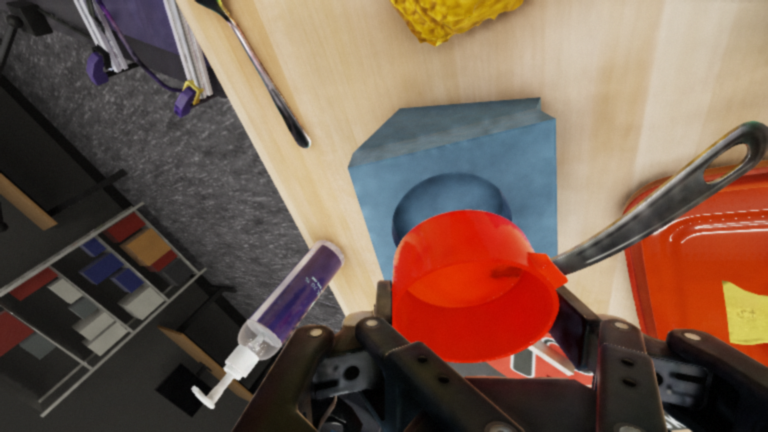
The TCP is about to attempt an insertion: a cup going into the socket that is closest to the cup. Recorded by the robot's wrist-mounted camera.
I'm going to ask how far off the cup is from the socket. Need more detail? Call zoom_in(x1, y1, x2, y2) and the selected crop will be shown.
zoom_in(340, 120, 570, 350)
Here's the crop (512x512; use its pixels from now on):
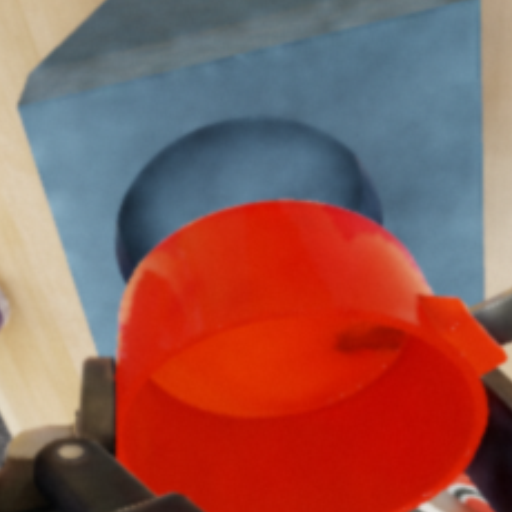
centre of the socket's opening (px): (247, 241)
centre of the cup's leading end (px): (267, 317)
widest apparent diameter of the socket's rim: 269 px
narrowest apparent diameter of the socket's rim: 226 px
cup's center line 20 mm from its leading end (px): (280, 382)
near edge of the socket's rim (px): (214, 123)
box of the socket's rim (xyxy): [114, 116, 382, 346]
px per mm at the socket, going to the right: 3.6
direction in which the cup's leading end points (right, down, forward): [0.04, -0.59, 0.81]
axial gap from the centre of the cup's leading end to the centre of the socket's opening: 37 mm
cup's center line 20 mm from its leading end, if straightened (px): (282, 373)
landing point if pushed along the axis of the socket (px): (245, 238)
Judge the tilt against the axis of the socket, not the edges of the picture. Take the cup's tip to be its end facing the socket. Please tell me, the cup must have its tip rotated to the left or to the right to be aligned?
To the left.
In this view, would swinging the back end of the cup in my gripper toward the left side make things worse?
Yes
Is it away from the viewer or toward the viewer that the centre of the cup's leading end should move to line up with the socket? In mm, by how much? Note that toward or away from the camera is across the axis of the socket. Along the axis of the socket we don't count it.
1 mm away
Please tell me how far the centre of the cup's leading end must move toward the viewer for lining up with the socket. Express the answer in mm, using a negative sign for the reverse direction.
-1
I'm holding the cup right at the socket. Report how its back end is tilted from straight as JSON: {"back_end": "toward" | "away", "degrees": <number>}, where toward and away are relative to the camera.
{"back_end": "away", "degrees": 7.1}
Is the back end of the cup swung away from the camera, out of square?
Yes
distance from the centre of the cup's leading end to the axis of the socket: 1 mm
